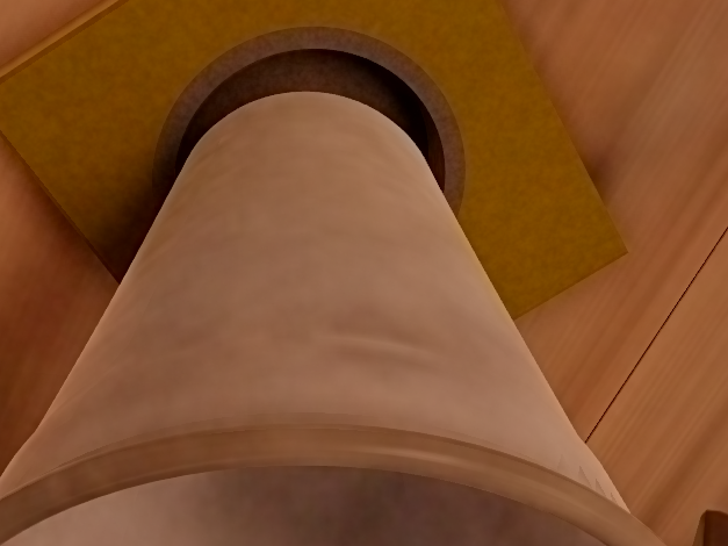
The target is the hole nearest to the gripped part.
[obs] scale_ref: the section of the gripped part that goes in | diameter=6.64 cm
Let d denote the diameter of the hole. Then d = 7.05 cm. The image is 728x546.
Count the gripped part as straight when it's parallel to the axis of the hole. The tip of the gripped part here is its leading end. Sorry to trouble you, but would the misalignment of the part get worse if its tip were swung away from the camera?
No

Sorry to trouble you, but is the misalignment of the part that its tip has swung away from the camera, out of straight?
No

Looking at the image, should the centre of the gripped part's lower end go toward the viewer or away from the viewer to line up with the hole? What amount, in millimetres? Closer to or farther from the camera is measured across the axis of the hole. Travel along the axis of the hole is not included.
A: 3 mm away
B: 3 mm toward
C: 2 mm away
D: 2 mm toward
C

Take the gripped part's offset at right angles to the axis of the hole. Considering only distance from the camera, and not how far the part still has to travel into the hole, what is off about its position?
It is too close to the camera

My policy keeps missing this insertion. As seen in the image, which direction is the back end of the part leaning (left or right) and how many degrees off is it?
Left, 10 degrees

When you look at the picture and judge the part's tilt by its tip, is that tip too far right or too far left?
The tip is too far right.
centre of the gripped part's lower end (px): [306, 205]
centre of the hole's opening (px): [312, 184]
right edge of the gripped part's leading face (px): [430, 174]
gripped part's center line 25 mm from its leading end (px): [306, 265]
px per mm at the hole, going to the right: 3.9
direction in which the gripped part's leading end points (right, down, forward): [-0.01, -0.54, 0.84]
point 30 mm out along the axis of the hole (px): [328, 229]
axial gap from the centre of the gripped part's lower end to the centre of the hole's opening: 16 mm
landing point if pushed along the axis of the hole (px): [299, 182]
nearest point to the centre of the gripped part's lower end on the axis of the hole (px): [320, 206]
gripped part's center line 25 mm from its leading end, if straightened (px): [320, 246]
